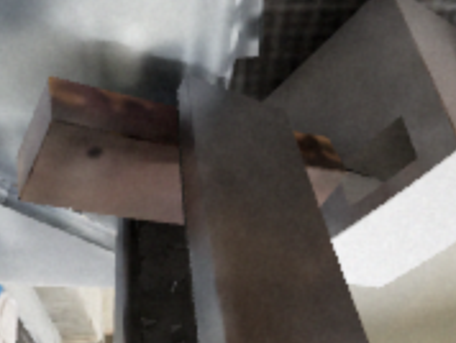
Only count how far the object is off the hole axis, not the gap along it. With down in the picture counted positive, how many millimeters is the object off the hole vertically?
10.3 mm

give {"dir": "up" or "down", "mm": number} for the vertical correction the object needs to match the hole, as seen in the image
{"dir": "up", "mm": 10.3}

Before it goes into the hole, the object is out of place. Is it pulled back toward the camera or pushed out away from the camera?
Pushed out

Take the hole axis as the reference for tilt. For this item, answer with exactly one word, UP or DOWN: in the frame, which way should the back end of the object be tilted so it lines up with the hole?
UP

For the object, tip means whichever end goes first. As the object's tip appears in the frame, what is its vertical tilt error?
Tip tilted up

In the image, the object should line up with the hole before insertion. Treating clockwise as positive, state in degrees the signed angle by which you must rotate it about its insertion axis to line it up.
+11°

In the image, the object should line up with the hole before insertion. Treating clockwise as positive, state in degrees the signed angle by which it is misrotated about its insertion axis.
-11°

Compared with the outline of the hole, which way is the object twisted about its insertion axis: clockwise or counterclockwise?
It's twisted counterclockwise.
